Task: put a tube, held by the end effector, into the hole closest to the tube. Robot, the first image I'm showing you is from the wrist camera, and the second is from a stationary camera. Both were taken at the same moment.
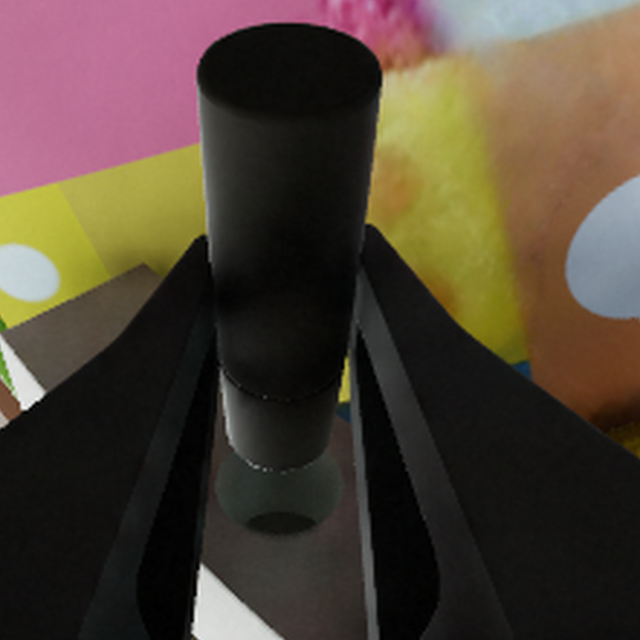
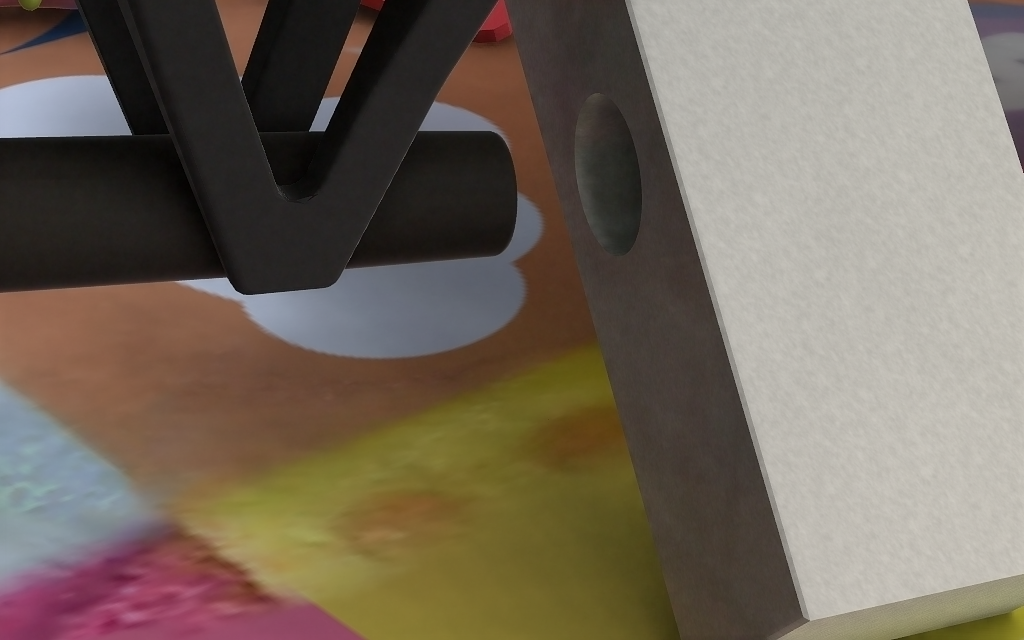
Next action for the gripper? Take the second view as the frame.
Tilt the tube's back end 6° toward the bottom of the picture, pivoting on its leading end. Then slide it straight in.

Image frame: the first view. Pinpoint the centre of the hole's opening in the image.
[279, 483]

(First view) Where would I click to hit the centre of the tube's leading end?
[279, 429]

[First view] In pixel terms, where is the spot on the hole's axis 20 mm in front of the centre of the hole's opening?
[278, 422]

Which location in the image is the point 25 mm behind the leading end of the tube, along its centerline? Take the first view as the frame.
[282, 345]

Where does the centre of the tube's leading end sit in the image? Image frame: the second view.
[496, 193]

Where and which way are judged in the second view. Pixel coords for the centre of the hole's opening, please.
[607, 175]

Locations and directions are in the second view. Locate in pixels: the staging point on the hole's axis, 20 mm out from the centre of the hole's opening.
[478, 194]

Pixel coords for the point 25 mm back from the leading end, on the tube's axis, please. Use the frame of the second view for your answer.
[329, 200]

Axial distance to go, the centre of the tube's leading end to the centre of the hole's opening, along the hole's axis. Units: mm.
17.2 mm

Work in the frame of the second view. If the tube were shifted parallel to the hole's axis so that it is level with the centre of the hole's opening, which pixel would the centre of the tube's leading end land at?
[606, 176]

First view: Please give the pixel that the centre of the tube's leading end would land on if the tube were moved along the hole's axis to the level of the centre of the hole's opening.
[280, 481]
